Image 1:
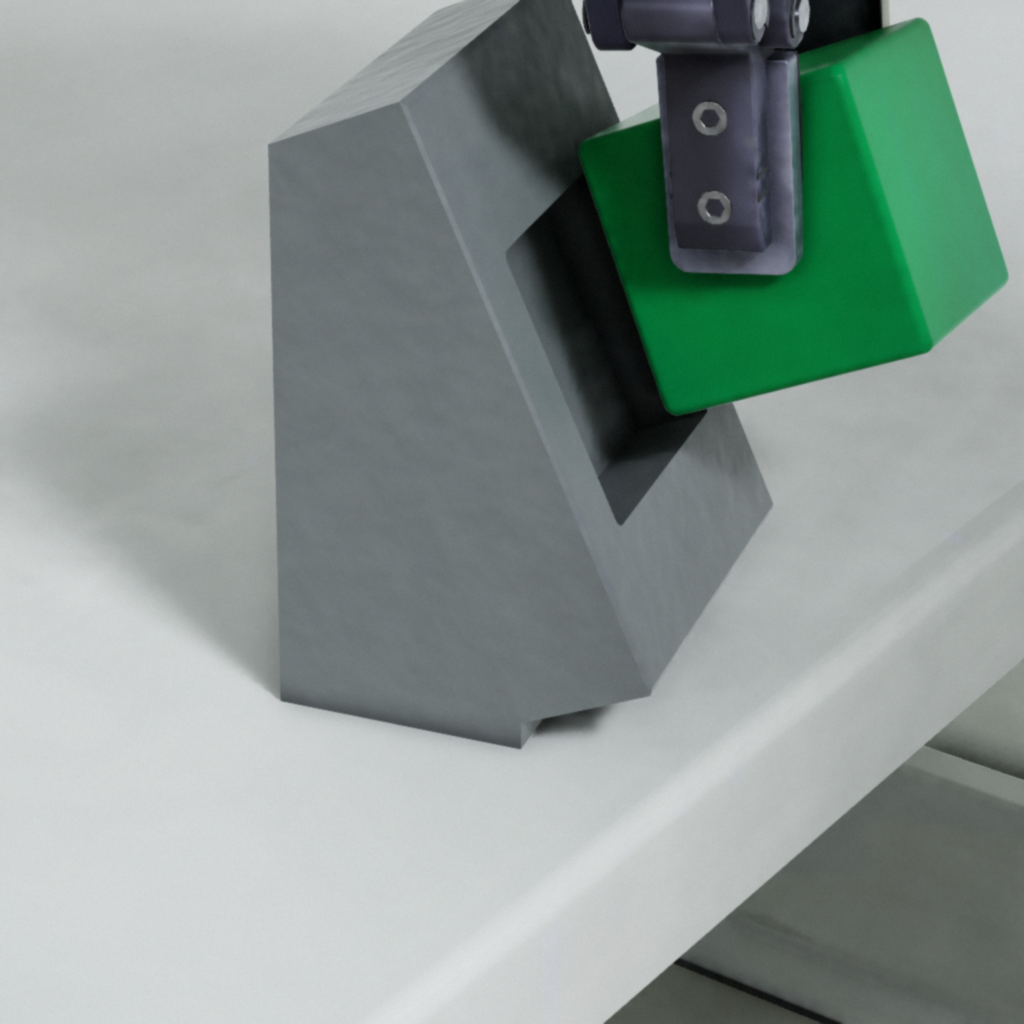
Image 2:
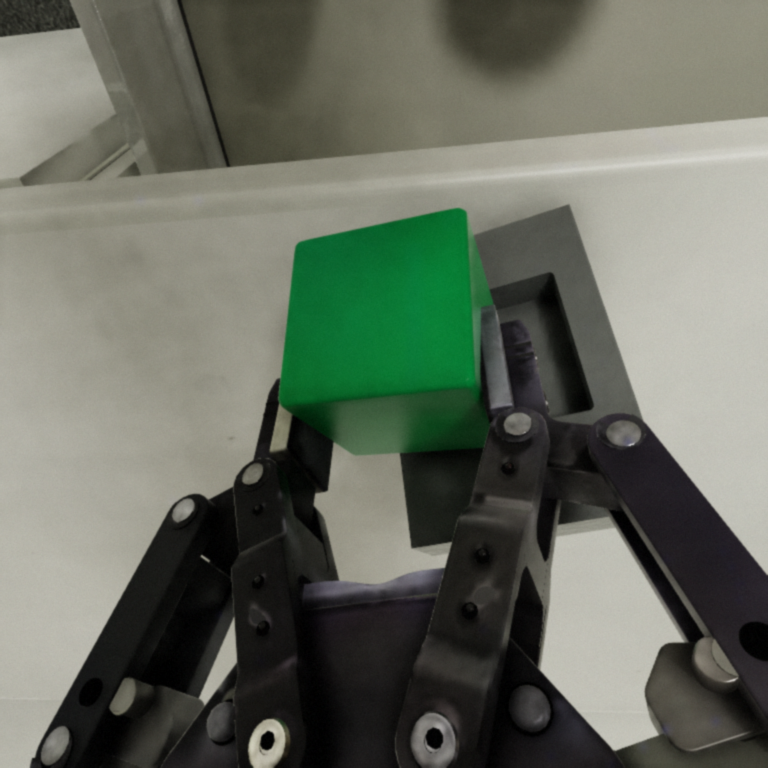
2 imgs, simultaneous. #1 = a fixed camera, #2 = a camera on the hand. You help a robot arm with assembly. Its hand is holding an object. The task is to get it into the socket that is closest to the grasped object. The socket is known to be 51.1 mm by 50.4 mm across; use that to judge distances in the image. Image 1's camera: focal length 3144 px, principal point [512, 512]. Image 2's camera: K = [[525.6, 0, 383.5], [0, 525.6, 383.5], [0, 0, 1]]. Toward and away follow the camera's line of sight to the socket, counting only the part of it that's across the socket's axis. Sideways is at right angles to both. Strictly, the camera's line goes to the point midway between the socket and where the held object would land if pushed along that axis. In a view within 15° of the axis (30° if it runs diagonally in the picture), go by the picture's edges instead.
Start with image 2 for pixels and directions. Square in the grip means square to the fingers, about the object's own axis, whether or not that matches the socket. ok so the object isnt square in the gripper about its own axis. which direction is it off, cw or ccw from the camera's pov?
cw
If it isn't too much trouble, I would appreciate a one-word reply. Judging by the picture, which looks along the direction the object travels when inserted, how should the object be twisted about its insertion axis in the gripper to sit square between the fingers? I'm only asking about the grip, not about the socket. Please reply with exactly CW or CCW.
CCW
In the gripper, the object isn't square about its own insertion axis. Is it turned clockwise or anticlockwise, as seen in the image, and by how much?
clockwise, 6°
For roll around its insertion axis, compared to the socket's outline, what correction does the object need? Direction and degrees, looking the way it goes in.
Counterclockwise 8°
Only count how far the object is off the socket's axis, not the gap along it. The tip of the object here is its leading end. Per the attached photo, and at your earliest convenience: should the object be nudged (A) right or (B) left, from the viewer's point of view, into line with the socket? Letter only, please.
A
